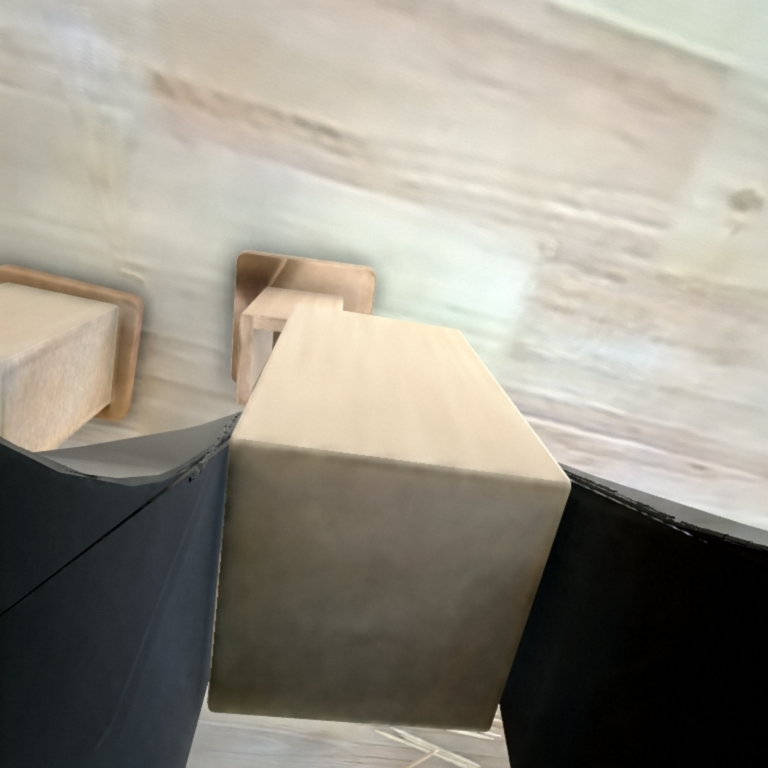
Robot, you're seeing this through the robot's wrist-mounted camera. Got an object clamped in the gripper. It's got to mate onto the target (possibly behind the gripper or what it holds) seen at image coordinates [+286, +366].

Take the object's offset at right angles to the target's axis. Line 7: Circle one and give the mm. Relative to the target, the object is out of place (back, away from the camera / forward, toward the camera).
Forward, toward the camera, 6.9 mm

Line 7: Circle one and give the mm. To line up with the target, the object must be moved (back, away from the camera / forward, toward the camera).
Back, away from the camera, 6.9 mm

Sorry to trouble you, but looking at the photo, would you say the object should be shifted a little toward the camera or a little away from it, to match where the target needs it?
away

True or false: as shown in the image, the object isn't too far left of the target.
True

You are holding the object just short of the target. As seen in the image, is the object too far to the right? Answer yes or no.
Yes

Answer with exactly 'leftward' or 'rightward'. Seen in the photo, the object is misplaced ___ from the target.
rightward
